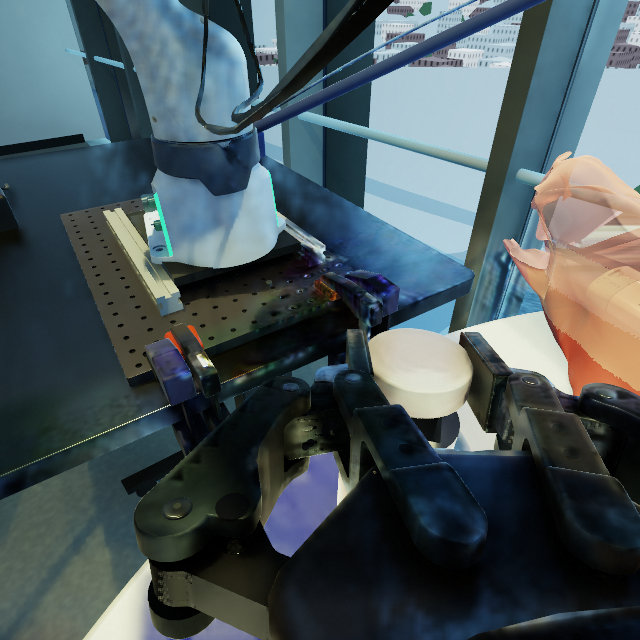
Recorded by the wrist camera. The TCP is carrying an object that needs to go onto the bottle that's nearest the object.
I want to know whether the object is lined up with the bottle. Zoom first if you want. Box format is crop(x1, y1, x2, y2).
crop(340, 260, 550, 470)
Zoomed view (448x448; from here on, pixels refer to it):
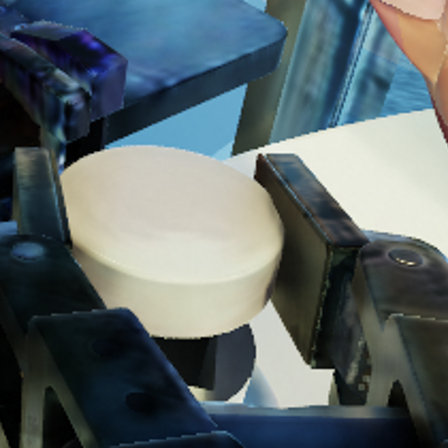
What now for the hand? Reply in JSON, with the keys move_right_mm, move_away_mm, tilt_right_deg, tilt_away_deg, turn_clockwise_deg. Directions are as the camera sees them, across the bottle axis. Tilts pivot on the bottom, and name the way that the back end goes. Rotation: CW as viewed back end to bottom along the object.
{"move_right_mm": 2.9, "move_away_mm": -3.8, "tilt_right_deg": 1, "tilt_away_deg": -6, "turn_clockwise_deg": 0}
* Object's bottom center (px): (156, 260)
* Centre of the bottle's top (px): (158, 332)
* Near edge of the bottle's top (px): (143, 409)
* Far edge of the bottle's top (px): (171, 266)
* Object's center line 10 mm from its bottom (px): (164, 215)
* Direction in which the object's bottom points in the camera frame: [-0.02, 0.86, 0.51]
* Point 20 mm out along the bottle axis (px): (175, 255)
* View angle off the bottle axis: 41.4 degrees
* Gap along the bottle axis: 14 mm
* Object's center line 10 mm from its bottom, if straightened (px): (165, 219)
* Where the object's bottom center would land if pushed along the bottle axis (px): (146, 313)
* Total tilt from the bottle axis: 6.7 degrees
